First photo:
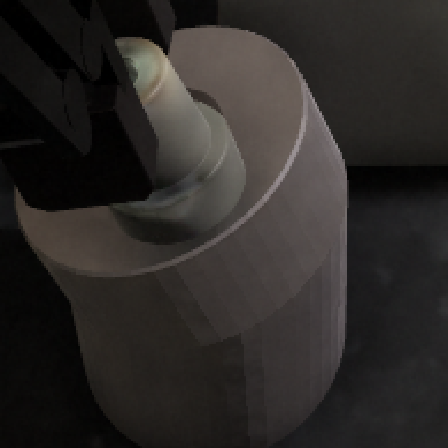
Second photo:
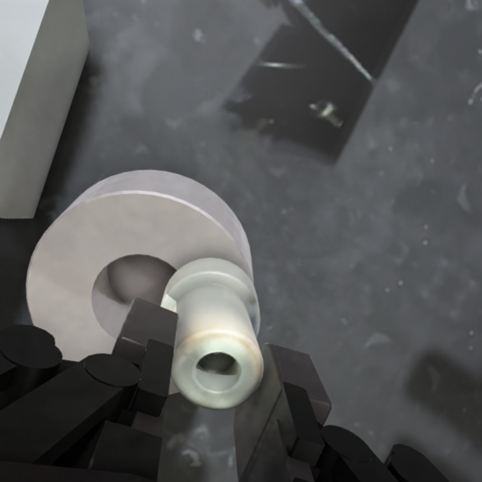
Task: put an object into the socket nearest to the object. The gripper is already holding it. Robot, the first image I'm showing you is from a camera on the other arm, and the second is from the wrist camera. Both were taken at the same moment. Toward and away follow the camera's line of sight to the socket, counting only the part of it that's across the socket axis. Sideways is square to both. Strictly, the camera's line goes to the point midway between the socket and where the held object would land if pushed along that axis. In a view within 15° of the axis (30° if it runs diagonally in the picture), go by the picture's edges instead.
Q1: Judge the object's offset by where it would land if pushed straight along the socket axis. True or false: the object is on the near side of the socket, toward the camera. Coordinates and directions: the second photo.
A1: True
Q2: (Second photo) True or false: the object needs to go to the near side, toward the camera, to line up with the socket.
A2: False
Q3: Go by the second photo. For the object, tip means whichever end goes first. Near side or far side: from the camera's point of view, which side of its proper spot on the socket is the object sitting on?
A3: Near side
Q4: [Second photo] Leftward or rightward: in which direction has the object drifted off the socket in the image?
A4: Rightward
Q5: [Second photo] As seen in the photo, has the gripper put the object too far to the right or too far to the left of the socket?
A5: It has put it too far to the right.
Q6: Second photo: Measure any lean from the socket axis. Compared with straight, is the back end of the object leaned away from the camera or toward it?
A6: Toward the camera
